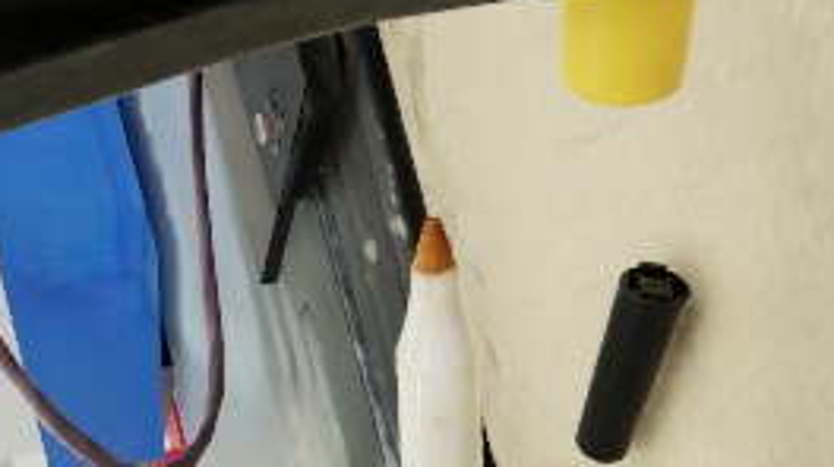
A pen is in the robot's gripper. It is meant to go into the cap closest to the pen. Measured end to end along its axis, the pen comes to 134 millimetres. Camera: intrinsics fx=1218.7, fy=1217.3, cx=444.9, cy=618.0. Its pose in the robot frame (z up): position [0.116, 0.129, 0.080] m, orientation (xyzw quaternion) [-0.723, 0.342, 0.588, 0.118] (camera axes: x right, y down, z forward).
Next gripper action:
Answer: Tilt the pen's back end 9 degrees away from the camera, pivoting on its leading end. Move the pen 16.2 mm right and 9.1 mm away from the camera. Then guide it straight in.

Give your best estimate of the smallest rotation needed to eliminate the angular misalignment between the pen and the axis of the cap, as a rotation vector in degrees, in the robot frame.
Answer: [1, -4, -9]

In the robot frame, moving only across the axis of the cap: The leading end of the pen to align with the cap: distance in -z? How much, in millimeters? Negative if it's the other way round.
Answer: 18.4

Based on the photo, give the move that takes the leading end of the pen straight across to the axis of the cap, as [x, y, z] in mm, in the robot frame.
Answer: [2.0, 1.7, -18.4]
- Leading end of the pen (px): [433, 217]
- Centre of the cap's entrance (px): [622, 74]
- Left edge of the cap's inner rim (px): [568, 73]
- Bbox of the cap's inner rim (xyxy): [569, 46, 677, 103]
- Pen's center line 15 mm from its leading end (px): [438, 365]
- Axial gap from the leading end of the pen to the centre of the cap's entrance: 8.3 mm
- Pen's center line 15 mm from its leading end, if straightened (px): [439, 350]
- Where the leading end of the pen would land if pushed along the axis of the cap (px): [430, 131]
